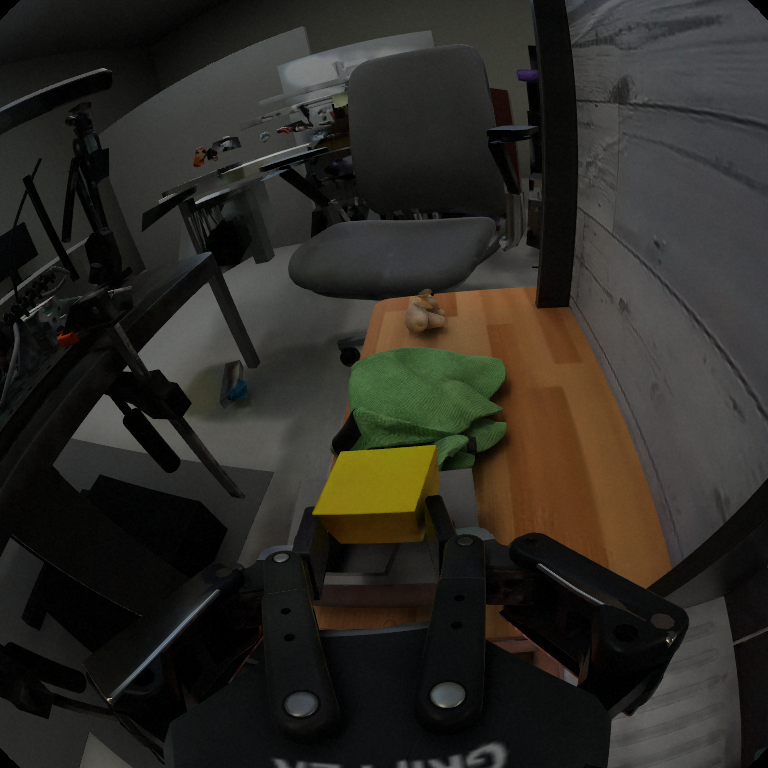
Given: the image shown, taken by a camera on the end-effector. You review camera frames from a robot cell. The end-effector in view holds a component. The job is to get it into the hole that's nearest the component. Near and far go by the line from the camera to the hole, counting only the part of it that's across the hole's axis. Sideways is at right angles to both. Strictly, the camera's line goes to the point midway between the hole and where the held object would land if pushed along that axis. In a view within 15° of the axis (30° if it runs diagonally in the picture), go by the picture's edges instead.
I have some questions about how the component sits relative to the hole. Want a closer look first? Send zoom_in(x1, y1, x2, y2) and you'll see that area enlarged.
zoom_in(270, 360, 590, 680)
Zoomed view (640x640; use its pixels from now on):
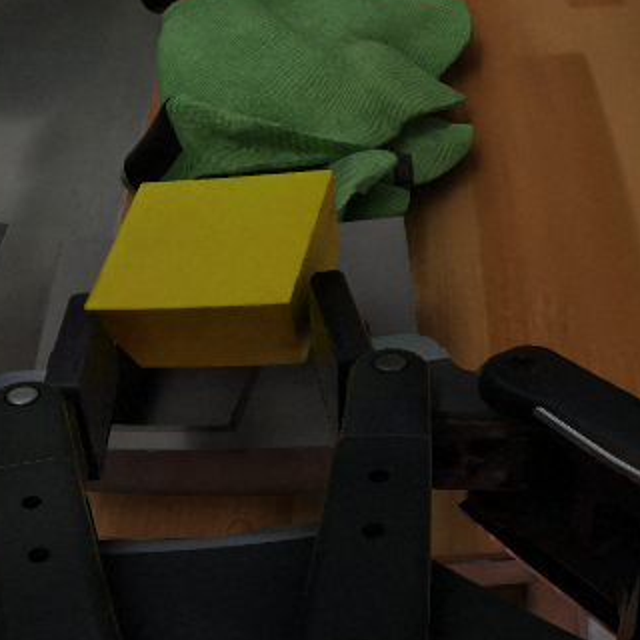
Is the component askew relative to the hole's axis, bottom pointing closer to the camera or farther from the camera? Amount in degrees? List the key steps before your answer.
Bottom at [241, 311]
30 mm back along its center line: [218, 263]
If it were straight, that would be at [215, 244]
The difference has a component of 17.9 px closer to the camera
At about 4.02 px/mm, that's 17.9 / 4.02 = 4.5 mm
Its tail end leans asin(4.5 / 30) = 9° that way, so its bottom points farther from the camera
Answer: 9° farther
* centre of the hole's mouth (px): [173, 374]
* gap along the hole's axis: 21.4 mm
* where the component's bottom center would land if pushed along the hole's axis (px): [255, 348]
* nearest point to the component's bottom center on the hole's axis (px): [150, 340]
